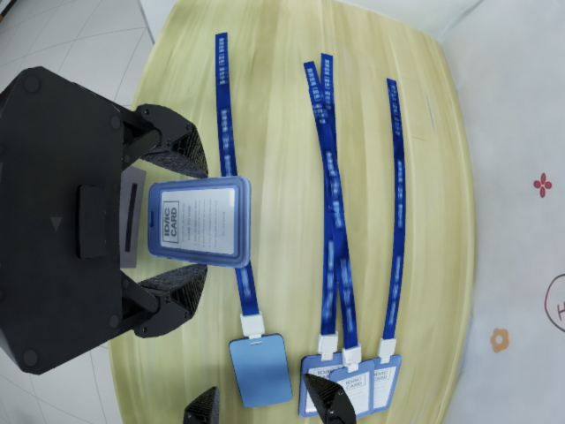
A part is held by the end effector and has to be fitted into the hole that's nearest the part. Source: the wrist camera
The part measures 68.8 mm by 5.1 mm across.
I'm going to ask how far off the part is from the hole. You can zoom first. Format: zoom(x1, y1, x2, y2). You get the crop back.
zoom(90, 130, 270, 310)
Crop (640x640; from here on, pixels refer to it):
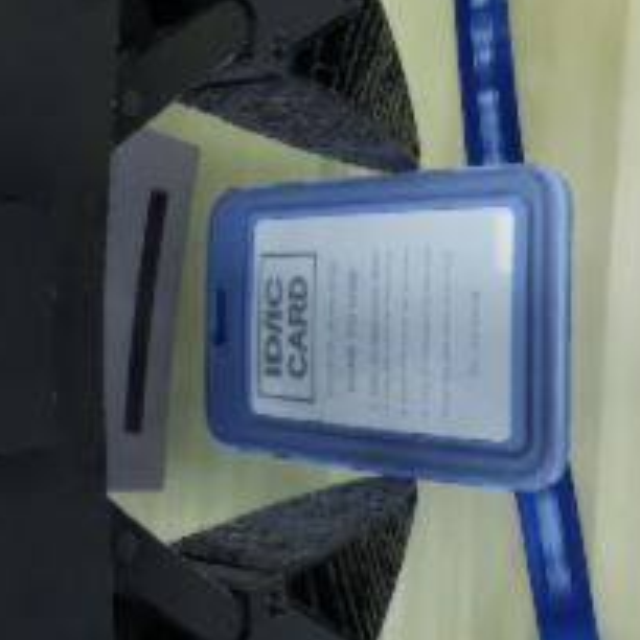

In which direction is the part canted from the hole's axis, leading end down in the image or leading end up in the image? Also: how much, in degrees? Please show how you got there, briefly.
Leading end at [209, 317]
50 mm back along its center line: [342, 322]
If it were straight, that would be at [332, 322]
The difference has a component of 0.2 px up in the image
At about 4.26 px/mm, that's 0.2 / 4.26 = 0.0 mm
Its back end leans asin(0.0 / 50) = 0° that way
Answer: 0°

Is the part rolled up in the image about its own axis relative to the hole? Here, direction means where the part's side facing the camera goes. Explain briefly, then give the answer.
Across its leading end, its midline runs from [210, 428] to [213, 206]
Matched to the hole, that would run from [200, 428] to [222, 208]
So it's rolled about 7° down in the image
Answer: No

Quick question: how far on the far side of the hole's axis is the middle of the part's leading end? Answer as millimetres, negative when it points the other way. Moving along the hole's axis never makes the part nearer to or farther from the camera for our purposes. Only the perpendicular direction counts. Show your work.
Leading end at [209, 317], hole at [143, 310]
Gap along the axis ≈ 21.2 mm
Pushed straight in, it lands at [168, 315]
Its miss has a component of 24.9 px away from the camera
Scale that way ≈ 2.81 px/mm
Offset = 24.9 / 2.81 = 8.9 mm
Answer: 8.9

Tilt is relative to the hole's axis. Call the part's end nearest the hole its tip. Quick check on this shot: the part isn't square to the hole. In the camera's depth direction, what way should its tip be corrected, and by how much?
Away from the camera, 4°

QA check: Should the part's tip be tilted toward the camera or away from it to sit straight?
The tip should be tilted 4° away from the camera.
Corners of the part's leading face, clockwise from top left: [206, 205], [219, 207], [216, 427], [203, 429]
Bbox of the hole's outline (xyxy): [123, 185, 169, 435]
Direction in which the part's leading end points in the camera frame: [-0.94, -0.01, 0.33]
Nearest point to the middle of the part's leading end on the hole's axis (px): [183, 311]
